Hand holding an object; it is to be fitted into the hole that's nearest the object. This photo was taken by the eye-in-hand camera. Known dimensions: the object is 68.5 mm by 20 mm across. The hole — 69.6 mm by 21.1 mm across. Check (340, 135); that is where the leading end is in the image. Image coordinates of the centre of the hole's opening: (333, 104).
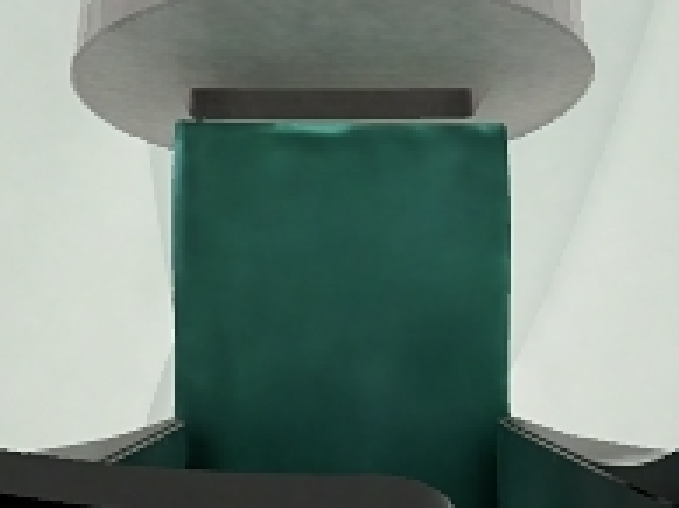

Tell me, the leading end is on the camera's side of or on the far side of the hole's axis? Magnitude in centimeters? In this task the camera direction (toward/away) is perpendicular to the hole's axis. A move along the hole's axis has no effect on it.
Can't tell exactly from this view: probably between 1.9 cm to the camera's side and 0.8 cm to the camera's side. I'd look again from closer, or from another side.
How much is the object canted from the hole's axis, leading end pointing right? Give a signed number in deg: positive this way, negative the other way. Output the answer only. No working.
1
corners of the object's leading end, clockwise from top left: (174, 118), (507, 121), (487, 147), (189, 145)
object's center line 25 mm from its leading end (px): (340, 250)
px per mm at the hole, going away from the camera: 1.4
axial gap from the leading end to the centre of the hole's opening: 1.1 cm
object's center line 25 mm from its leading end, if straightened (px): (342, 250)
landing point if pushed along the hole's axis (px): (339, 89)
